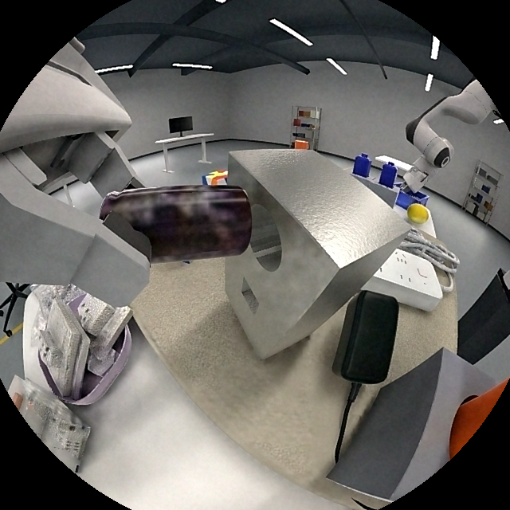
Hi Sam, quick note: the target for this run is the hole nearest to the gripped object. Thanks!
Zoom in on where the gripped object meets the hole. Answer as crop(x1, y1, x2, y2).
crop(90, 80, 340, 330)
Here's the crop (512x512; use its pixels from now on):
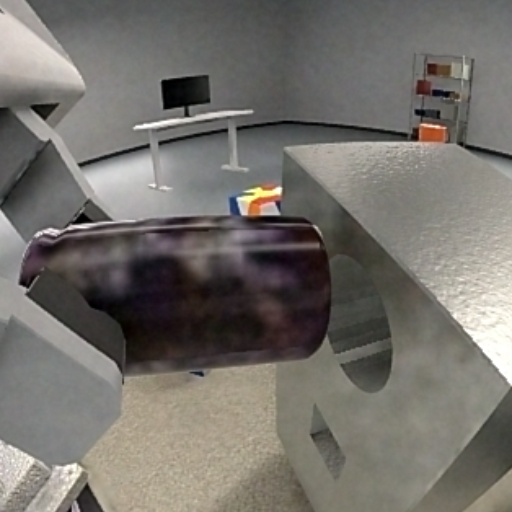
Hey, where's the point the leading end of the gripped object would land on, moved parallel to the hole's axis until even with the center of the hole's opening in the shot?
(341, 279)
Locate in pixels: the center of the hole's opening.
(351, 325)
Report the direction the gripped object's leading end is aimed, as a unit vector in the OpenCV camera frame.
[0.92, -0.09, 0.39]
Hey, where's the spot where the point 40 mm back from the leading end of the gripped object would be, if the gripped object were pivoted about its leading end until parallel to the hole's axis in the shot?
(99, 344)
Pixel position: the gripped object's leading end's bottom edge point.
(312, 357)
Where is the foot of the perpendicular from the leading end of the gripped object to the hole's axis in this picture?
(317, 334)
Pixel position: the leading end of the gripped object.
(306, 287)
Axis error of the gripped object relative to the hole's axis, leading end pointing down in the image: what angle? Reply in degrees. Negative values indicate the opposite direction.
+10.7
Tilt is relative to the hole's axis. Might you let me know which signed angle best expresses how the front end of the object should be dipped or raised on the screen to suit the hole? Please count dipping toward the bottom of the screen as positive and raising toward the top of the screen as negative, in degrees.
-10.7°
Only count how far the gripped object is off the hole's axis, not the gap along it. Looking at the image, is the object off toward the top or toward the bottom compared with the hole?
It's off toward the top of the image.
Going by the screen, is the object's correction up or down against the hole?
The correction is down on the screen.
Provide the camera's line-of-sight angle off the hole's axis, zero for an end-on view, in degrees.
64.6 degrees
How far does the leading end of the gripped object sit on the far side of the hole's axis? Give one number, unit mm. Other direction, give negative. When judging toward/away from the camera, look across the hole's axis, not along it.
-0.7
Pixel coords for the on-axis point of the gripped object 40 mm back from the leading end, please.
(93, 302)
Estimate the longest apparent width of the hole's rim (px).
142 px
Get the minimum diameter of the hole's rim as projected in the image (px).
63 px
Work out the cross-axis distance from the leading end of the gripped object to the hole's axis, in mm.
9.4 mm
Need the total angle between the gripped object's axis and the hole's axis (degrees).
10.7 degrees
